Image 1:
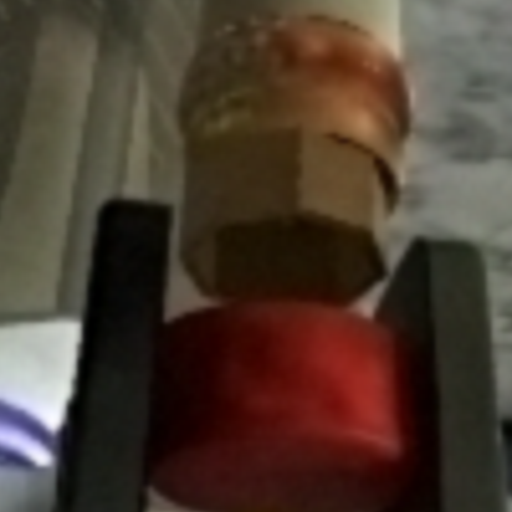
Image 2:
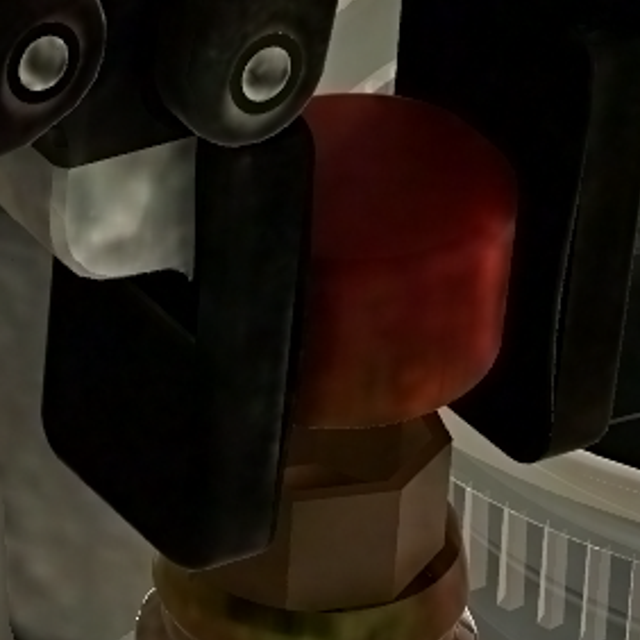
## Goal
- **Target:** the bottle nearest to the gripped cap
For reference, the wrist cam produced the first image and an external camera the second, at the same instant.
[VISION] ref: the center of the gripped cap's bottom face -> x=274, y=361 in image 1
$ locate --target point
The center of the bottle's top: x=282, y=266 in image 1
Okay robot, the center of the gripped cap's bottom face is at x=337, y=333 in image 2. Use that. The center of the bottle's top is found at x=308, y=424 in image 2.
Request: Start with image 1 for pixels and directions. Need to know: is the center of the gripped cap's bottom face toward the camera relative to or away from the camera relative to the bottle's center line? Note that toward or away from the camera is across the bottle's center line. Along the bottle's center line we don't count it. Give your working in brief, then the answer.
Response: Image 1: leading end at x=274, y=361, bottle at x=282, y=266
Image 2: leading end at x=337, y=333, bottle at x=308, y=424
Let g be the gap along the axis, d the offset away from image 1's camera, and s the offset to the right in image 1
s ≈ -0.5 mm
In image 1 it looks 9.4 mm out along the axis: 0.85 g + 0.53 d = 9.4
In image 2 it looks 6.7 mm out along the axis: 0.84 g - 0.37 d + 0.4 s = 6.7
Solving: g = 9.4 mm, d = 2.7 mm
=> Away

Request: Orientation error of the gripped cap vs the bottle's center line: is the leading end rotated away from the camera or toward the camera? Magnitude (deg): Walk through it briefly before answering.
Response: Leading end at x=274, y=361
10 mm back along its center line: x=269, y=454
If it were straight, that would be at x=271, y=455
The difference has a component of 0.2 px toward the camera
At about 4.14 px/mm, that's 0.2 / 4.14 = 0.0 mm
Its rear end leans asin(0.0 / 10) = 0° that way
=> 0°
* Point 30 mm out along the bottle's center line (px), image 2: x=333, y=74
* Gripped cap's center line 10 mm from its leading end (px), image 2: x=344, y=217
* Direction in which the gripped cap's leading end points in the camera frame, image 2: [-0.01, 0.85, 0.53]
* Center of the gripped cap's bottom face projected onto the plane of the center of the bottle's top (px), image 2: x=329, y=441
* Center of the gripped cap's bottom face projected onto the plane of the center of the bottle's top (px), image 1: x=277, y=279

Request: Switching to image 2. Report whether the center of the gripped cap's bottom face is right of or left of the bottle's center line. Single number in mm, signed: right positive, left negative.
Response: 1.6

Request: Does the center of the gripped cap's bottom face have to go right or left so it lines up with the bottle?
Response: Left
